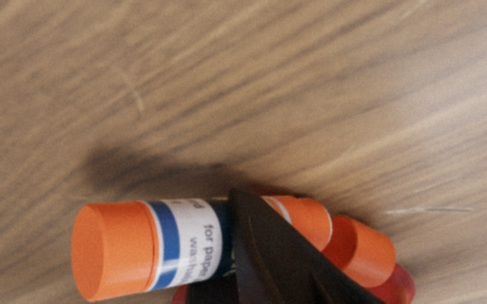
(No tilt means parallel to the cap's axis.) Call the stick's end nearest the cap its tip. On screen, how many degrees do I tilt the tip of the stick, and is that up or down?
19°, down
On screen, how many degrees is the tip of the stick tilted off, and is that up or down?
19°, up
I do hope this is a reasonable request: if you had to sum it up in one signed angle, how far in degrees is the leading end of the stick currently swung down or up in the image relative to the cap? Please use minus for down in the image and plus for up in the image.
+19°
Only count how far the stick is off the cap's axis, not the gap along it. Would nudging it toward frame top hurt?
Yes
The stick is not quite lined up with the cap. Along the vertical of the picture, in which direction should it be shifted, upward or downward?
Downward
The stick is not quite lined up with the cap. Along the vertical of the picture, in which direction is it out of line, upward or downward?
Upward
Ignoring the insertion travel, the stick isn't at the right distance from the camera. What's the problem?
It's too far from the camera.
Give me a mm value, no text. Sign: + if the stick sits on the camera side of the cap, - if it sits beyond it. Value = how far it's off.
-2
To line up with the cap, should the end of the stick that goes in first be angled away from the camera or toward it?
toward
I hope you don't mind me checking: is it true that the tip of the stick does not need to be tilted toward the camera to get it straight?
No
